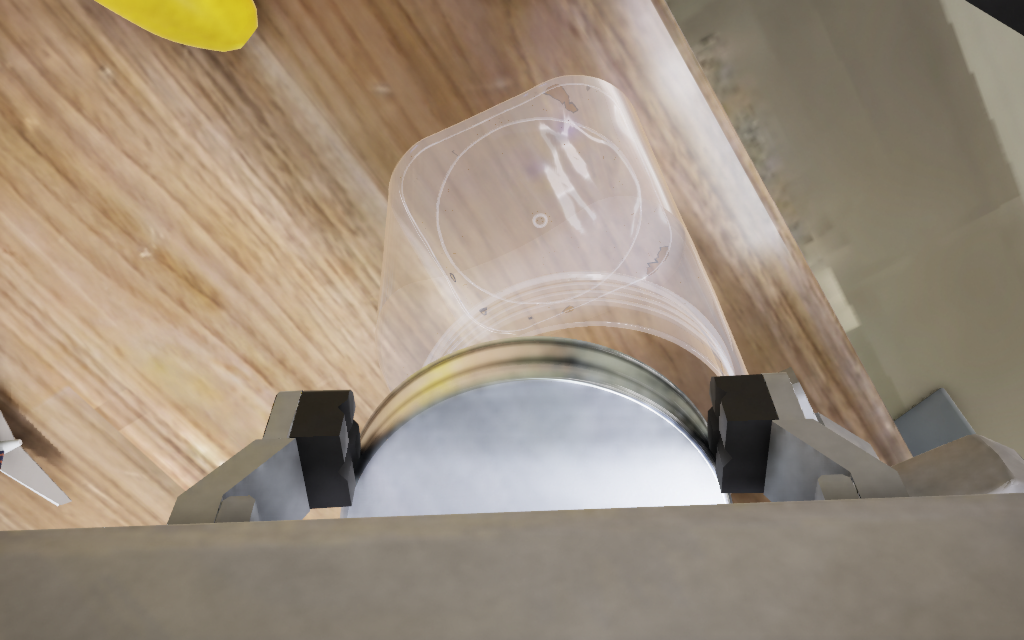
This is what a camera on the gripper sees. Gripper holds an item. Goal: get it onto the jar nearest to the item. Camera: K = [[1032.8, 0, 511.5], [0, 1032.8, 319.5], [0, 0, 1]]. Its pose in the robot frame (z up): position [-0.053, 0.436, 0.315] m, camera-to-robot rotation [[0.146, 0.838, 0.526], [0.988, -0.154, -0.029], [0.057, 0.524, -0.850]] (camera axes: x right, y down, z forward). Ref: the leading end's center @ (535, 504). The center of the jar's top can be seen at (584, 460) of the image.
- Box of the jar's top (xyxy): [419, 320, 747, 578]
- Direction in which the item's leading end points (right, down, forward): [0.01, -0.44, 0.90]
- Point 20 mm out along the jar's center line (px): (595, 519)
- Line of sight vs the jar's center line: 40°
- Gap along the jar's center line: 13.3 mm
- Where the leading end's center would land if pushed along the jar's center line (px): (531, 465)
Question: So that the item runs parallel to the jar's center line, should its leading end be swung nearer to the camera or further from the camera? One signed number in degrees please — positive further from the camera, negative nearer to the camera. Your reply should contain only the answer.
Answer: -6
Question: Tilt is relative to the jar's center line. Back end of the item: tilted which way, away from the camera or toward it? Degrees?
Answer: Toward the camera, 6°
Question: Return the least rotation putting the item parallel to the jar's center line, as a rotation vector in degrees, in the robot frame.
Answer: [-3, 6, 0]
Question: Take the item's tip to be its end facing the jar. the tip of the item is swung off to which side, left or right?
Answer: right
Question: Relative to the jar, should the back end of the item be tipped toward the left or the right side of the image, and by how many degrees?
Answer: Toward the right side, 3 degrees
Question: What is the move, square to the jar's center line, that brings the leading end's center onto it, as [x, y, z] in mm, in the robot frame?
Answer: [0.8, 12.2, 0.0]
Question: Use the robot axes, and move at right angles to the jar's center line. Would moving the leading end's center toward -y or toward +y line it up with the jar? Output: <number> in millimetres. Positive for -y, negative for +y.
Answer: -12.2
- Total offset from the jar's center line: 12.3 mm
